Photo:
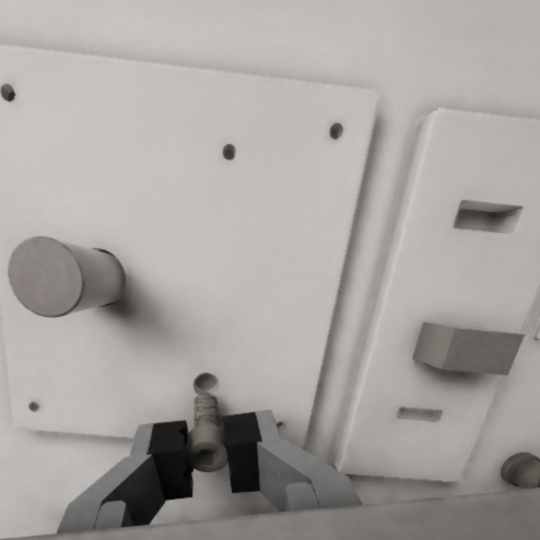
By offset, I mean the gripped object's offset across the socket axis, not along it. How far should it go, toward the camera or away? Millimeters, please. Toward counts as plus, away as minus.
+5.1 mm
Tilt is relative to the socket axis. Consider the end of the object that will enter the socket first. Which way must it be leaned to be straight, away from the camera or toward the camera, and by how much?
Away from the camera, 15.7°
